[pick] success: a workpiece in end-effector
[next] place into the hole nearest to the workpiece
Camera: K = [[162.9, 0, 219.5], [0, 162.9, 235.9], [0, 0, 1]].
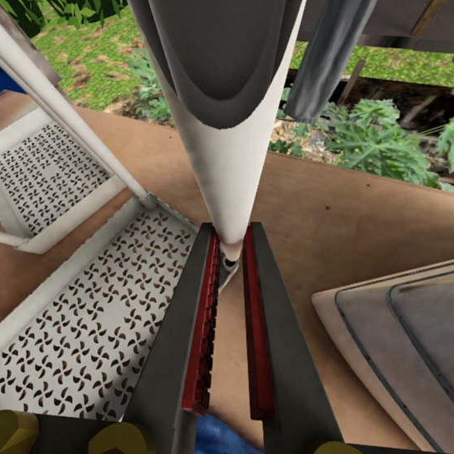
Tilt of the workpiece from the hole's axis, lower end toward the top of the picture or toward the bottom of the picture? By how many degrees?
6.6° up

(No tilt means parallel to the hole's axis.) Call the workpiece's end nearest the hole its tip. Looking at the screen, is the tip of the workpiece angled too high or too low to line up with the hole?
Too high

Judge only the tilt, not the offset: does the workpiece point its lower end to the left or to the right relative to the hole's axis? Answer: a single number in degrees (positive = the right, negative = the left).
-1.2

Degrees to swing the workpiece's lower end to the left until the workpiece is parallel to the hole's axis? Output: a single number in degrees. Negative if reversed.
-1.2

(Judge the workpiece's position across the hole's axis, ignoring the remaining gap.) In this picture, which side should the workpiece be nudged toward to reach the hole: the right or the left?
It should be nudged toward the left.

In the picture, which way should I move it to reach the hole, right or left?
left

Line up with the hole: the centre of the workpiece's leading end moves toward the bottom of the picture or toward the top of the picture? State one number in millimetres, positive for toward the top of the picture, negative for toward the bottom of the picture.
2

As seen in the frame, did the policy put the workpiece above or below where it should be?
Below
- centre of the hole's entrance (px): (229, 260)
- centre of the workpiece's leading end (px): (232, 254)
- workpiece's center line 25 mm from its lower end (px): (232, 249)
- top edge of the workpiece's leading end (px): (232, 247)
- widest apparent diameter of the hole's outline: 12 px
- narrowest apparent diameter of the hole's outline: 11 px
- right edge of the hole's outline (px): (235, 260)
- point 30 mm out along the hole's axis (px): (228, 253)
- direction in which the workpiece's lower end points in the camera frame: [0.08, 0.24, 0.97]

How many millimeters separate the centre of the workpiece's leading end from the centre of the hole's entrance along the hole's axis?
Hard to tell when looking along the axis: roughly 25 to 44 mm. A side view would settle it.
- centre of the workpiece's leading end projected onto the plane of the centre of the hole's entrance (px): (233, 262)
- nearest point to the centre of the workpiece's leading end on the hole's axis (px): (228, 252)
